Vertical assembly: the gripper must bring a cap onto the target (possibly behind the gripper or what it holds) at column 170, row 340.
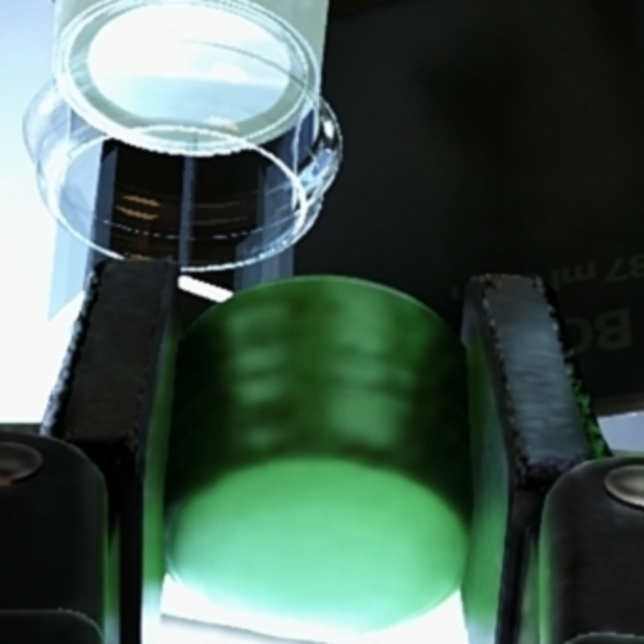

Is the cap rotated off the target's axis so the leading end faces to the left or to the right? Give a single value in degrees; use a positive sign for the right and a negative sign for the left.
+1
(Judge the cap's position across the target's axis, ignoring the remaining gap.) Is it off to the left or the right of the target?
right
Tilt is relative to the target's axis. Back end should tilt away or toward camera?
away
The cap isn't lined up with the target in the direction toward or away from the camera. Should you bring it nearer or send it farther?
Farther
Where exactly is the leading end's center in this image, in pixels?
(321, 381)
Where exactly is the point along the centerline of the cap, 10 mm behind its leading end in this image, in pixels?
(319, 475)
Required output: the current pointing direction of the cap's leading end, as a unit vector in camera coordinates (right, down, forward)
[0.01, -0.75, 0.66]
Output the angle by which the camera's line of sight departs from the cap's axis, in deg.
47
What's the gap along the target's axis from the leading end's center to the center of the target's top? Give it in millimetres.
5 mm
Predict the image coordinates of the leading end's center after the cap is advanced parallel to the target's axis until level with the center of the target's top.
(322, 330)
